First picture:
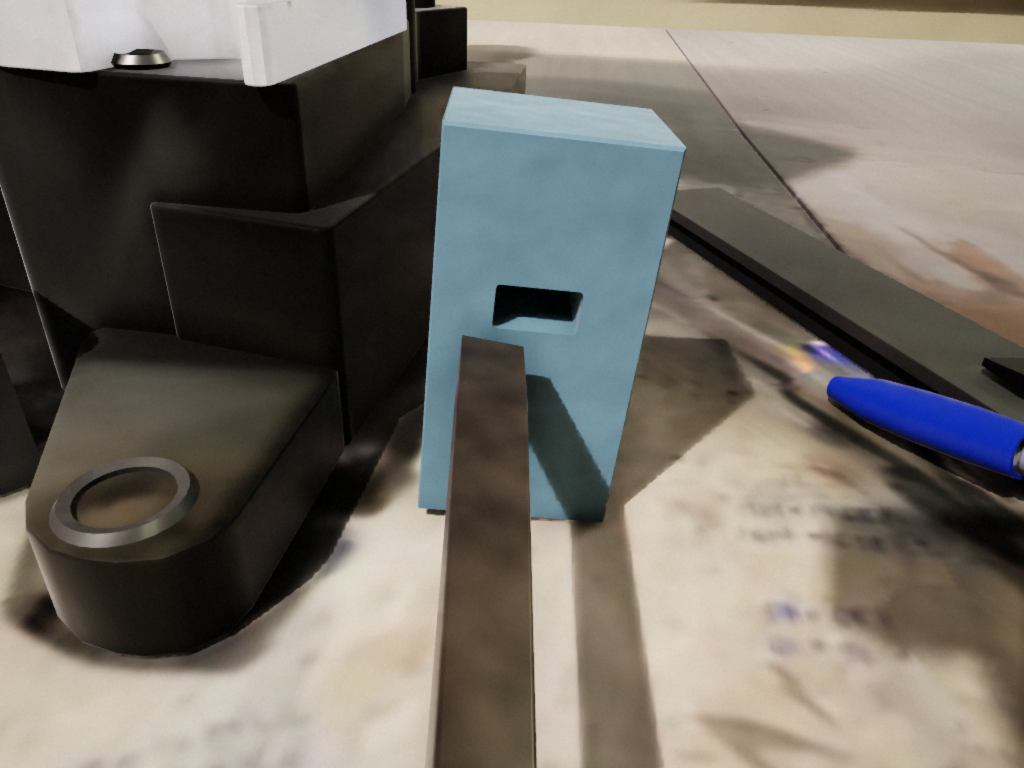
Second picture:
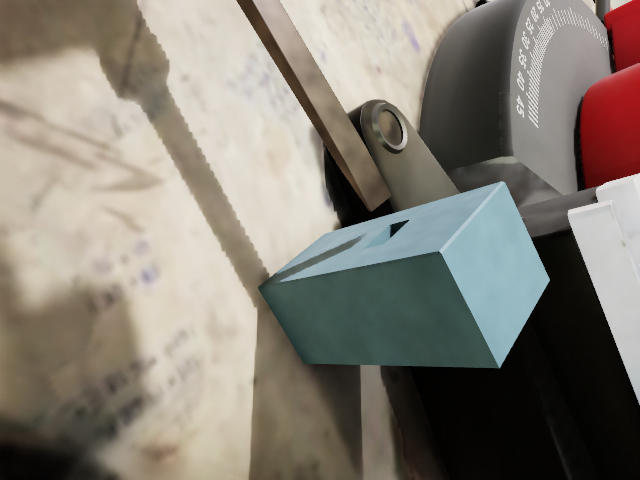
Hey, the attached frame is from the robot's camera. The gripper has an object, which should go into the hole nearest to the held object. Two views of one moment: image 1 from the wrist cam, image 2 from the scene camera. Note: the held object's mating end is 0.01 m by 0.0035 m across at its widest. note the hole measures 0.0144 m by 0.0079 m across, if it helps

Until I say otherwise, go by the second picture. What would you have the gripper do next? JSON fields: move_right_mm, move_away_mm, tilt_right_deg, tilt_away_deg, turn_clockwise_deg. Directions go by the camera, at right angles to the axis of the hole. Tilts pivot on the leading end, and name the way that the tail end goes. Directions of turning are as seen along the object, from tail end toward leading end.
{"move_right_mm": -2.4, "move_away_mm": -7.3, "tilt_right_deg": 3, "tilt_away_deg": -3, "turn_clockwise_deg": -6}
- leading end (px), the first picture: (492, 342)
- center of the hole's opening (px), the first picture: (537, 310)
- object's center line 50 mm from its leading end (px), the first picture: (485, 590)
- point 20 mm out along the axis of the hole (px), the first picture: (543, 369)
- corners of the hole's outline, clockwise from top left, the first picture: (496, 284), (583, 292), (576, 335), (491, 327)
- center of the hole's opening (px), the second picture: (387, 233)
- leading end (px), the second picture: (381, 203)
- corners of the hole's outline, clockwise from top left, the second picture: (363, 249), (389, 224), (410, 219), (384, 244)
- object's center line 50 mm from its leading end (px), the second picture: (288, 51)
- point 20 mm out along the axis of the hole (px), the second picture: (353, 171)
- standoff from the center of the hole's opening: 0.007 m
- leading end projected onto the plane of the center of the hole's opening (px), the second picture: (391, 224)
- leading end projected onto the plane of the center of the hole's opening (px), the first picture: (493, 323)
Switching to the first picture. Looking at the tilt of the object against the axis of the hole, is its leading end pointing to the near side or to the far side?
near side
